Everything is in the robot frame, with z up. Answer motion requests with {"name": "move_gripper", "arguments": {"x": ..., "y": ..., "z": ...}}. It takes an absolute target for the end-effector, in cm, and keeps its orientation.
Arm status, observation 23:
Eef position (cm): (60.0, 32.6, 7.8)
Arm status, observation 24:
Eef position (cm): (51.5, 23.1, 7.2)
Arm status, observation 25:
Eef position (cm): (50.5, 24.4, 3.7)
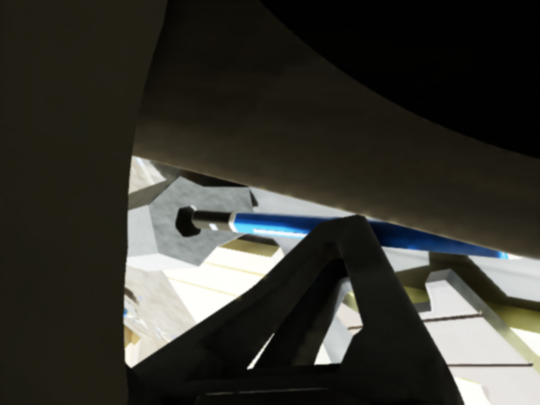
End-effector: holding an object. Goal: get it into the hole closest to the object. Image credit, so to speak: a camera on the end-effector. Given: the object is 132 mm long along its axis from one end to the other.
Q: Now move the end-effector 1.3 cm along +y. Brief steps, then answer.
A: Now at (50.5, 24.4, 3.7)
Move by (0.0, 1.3, 0.0)
x: 50.5 + 0.0 = 50.5
y: 24.4 + 1.3 = 25.7
z: 3.7 + 0.0 = 3.7
=> {"name": "move_gripper", "arguments": {"x": 50.5, "y": 25.7, "z": 3.7}}
